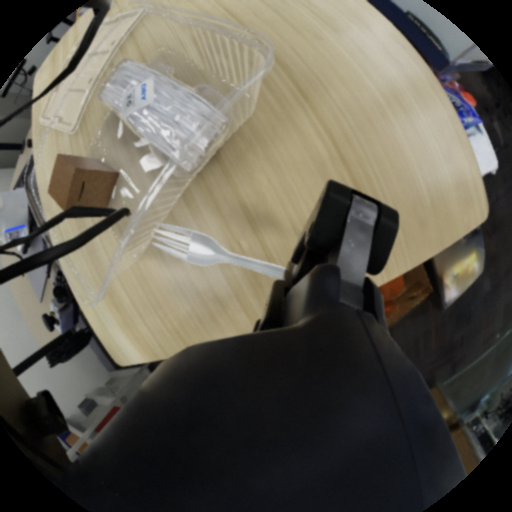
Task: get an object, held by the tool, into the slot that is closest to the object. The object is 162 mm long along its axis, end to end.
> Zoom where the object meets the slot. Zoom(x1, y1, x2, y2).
zoom(20, 100, 250, 330)
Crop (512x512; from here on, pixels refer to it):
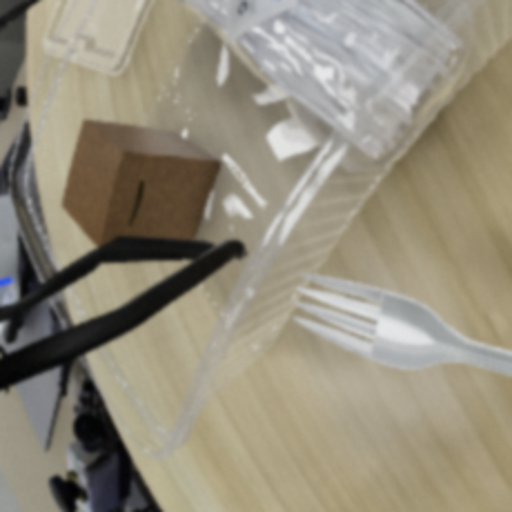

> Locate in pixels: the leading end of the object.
[295, 295]

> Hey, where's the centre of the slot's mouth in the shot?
[137, 203]

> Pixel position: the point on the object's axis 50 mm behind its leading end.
[413, 335]

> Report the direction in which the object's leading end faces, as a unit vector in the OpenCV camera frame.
[-0.95, -0.31, 0.00]

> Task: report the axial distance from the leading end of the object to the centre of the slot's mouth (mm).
123.8 mm

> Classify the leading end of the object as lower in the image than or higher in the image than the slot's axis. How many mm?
Higher, 11.3 mm

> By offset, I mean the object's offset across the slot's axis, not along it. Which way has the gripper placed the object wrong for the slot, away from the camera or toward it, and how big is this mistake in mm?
Toward the camera, 13.5 mm.

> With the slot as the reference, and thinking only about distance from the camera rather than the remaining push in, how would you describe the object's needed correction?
Further from the camera
